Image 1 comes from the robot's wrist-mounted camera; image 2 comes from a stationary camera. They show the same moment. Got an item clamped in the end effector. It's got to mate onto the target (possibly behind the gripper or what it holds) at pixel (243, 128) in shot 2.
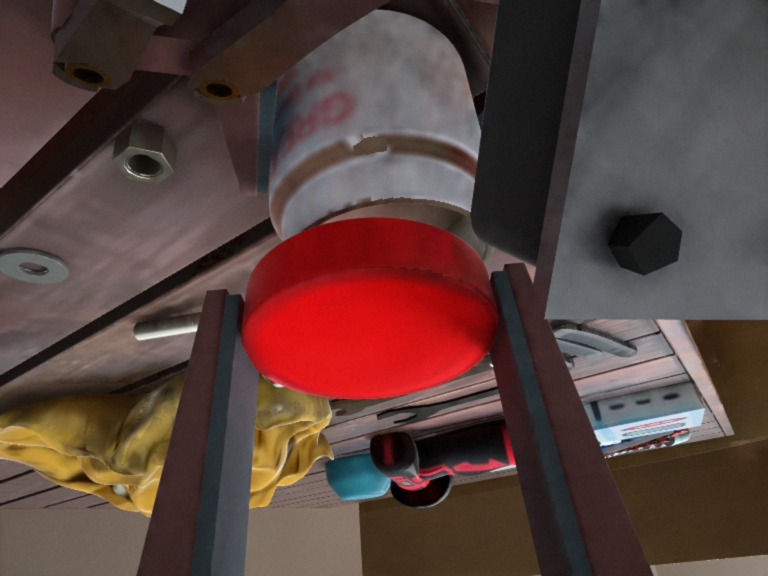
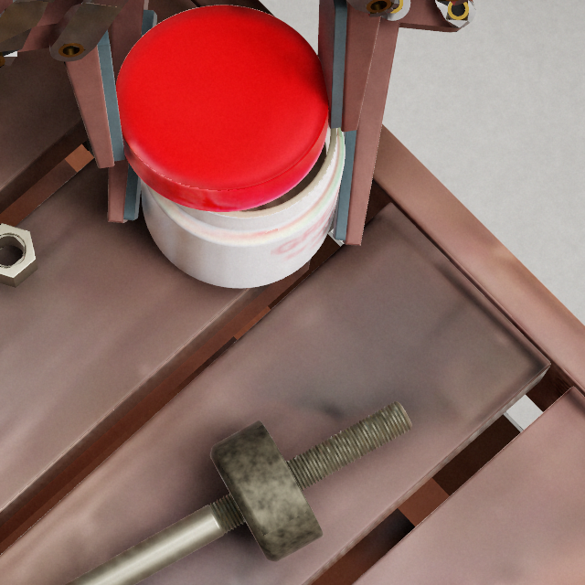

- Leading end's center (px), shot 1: (369, 300)
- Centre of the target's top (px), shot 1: (389, 263)
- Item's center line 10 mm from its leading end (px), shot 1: (371, 336)
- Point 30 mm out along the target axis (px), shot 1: (405, 383)
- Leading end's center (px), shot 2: (222, 119)
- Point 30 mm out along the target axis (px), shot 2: (247, 86)
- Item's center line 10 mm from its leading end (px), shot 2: (221, 100)
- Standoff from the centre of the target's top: 0.0092 m
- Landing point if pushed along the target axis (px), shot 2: (222, 131)
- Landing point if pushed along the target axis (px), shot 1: (365, 266)
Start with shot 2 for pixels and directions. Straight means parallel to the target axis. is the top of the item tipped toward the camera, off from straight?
no
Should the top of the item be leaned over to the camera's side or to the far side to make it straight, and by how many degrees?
To the camera's side, 8 degrees.
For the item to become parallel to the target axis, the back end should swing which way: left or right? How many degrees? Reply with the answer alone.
Right, 3°
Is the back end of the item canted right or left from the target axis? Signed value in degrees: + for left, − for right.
3
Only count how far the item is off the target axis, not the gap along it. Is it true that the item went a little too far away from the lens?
No
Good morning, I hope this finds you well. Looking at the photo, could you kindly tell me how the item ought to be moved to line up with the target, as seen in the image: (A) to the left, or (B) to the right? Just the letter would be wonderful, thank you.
B
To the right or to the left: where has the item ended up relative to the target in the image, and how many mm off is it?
To the left, 5.7 mm
